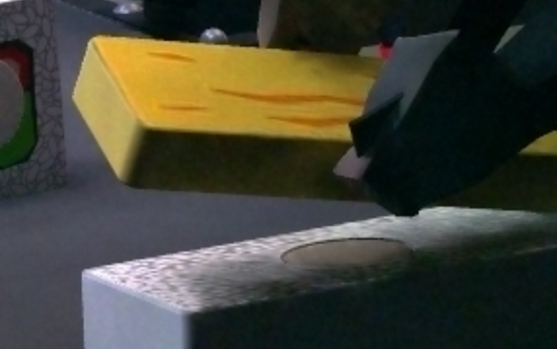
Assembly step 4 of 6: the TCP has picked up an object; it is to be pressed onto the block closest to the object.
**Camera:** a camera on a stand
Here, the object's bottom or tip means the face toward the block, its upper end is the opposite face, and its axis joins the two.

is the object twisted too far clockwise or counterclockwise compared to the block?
clockwise
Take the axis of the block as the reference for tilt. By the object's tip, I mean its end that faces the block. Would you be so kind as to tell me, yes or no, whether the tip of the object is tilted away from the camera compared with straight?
Yes
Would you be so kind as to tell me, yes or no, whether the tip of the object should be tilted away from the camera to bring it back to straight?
No
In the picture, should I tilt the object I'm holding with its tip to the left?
No
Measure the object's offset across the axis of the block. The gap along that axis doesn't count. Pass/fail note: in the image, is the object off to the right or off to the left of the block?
Off to the left
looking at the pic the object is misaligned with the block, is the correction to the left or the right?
to the right
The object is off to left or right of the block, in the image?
Left
